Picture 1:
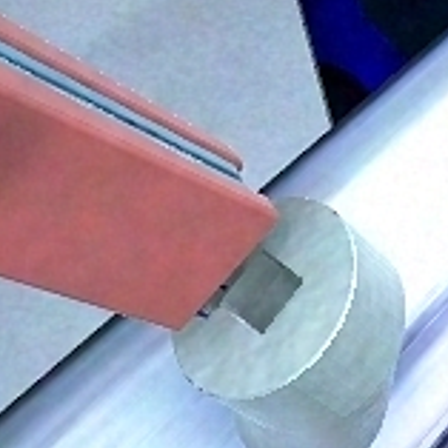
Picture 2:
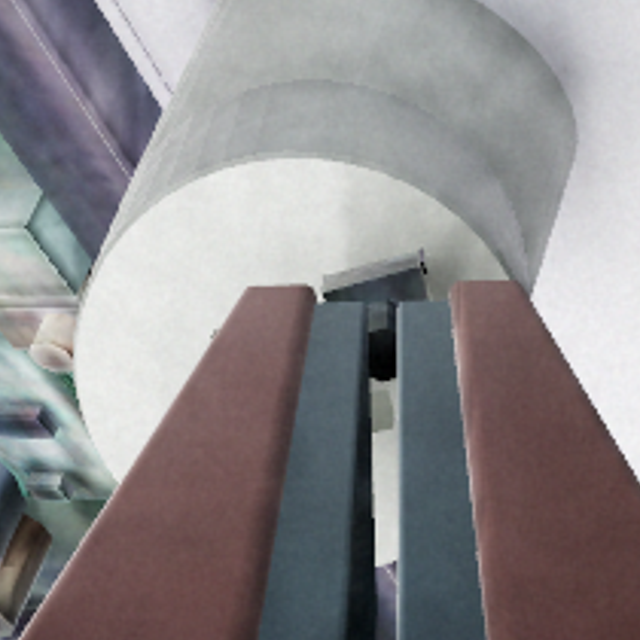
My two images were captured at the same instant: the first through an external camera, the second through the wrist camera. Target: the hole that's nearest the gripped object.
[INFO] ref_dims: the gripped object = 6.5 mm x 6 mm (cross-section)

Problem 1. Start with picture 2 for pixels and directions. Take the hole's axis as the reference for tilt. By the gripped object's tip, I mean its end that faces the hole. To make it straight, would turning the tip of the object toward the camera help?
Yes

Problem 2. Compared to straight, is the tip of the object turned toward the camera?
No

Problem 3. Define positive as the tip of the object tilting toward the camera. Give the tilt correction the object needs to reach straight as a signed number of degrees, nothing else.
6

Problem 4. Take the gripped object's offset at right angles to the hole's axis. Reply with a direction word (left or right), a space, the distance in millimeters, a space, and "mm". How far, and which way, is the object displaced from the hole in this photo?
right 4.5 mm

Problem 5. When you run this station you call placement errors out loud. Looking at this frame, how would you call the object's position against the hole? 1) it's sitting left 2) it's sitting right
2

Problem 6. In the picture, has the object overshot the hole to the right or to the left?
It has overshot to the right.

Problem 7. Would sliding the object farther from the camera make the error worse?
No

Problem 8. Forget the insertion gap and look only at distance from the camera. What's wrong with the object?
Too close to the camera.

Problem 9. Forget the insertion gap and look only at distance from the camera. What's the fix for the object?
Move it away from the camera.
